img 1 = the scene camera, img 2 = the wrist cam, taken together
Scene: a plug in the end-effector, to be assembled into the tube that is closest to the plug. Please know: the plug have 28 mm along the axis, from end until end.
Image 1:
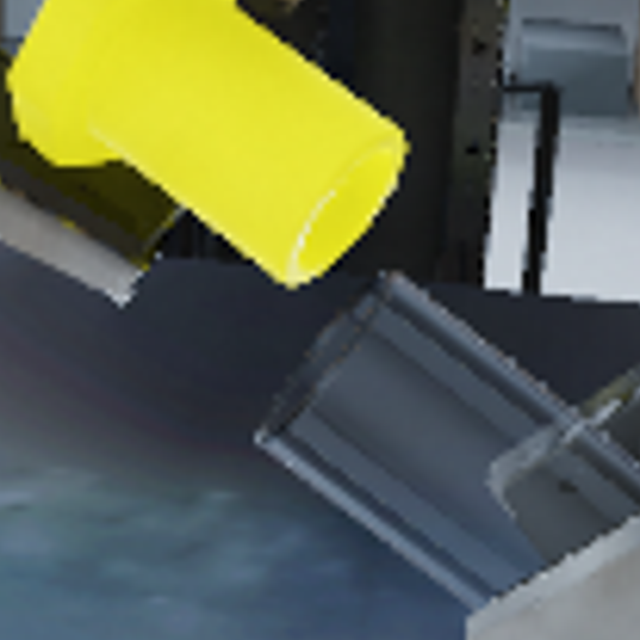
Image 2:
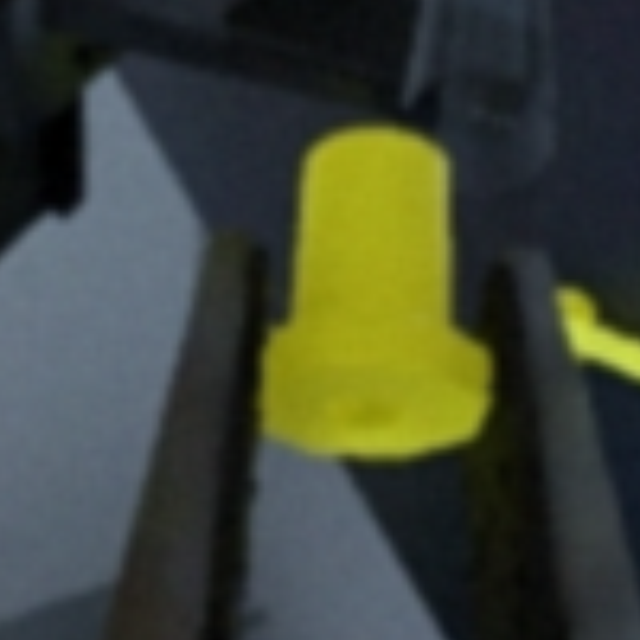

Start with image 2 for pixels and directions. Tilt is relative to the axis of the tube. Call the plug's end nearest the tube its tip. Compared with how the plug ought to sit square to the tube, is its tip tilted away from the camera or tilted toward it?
Toward it
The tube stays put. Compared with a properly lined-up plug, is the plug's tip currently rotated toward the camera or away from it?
The tip is rotated 21° toward the camera.
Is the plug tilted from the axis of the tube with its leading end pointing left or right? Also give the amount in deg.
left, 6°
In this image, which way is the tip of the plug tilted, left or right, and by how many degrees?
Left, 6 degrees
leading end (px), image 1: (347, 211)
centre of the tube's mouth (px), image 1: (322, 354)
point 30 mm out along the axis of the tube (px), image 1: (42, 143)
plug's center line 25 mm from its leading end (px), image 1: (132, 47)
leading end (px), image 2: (376, 166)
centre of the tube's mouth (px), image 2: (478, 141)
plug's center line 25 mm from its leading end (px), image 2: (368, 381)
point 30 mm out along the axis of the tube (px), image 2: (465, 324)
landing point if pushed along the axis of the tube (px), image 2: (382, 135)
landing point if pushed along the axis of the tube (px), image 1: (404, 254)
